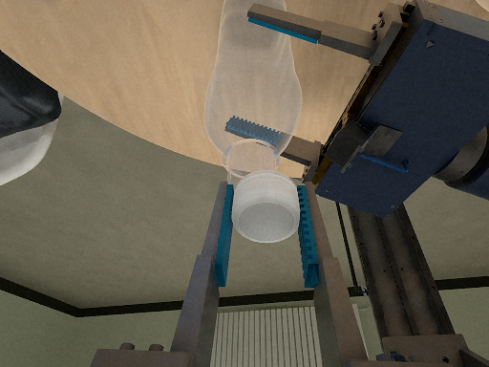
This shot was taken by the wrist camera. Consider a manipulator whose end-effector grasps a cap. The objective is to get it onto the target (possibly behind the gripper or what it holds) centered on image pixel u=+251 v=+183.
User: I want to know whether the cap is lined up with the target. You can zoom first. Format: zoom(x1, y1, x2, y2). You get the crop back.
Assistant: zoom(200, 120, 350, 270)
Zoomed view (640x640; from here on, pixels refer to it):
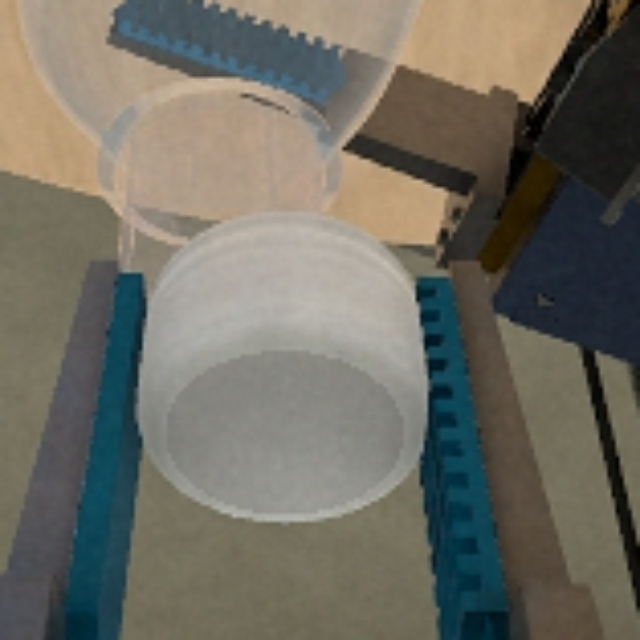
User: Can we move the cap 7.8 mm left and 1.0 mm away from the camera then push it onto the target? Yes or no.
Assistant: No. Swing the cap's rear end 12° away from the camera, pivoting on its leading end. Then make that move, and guide it straight on.
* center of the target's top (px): [219, 268]
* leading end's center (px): [282, 307]
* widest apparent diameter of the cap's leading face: 258 px
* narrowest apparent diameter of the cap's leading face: 194 px
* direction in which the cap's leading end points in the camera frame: [0.05, -0.63, 0.77]
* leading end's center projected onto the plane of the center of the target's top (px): [281, 262]
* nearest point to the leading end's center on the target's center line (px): [219, 312]
